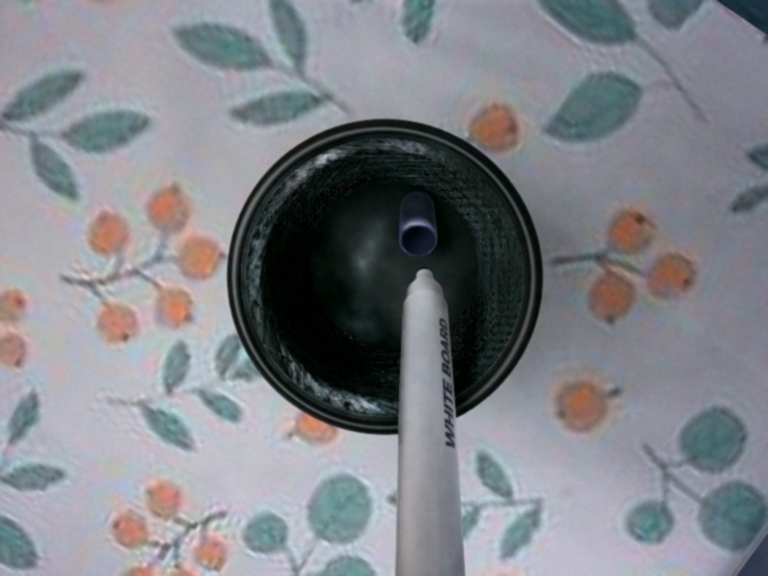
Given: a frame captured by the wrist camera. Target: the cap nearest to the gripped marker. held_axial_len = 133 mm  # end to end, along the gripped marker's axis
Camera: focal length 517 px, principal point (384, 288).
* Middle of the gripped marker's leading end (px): (424, 267)
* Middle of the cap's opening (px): (418, 240)
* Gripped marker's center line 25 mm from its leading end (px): (425, 306)
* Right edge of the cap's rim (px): (434, 239)
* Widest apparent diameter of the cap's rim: 33 px
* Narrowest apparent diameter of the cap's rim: 28 px
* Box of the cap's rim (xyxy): [401, 226, 434, 254]
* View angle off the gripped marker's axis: 32°
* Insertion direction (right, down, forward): [0.04, -0.60, 0.80]
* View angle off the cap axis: 32°
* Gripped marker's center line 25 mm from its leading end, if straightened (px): (426, 308)
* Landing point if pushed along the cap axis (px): (423, 244)

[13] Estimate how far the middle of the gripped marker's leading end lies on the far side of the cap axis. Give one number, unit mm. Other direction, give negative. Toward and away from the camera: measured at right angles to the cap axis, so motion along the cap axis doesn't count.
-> 1.9

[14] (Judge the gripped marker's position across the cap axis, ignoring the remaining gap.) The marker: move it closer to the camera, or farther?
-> Closer

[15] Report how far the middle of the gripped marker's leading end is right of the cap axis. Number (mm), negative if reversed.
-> 2.0

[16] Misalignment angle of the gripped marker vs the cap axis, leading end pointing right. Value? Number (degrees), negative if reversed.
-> 1

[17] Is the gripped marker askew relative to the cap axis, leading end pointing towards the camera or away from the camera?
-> Away

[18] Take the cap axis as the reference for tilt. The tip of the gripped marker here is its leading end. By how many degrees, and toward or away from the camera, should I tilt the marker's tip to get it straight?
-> 3 degrees, toward the camera.
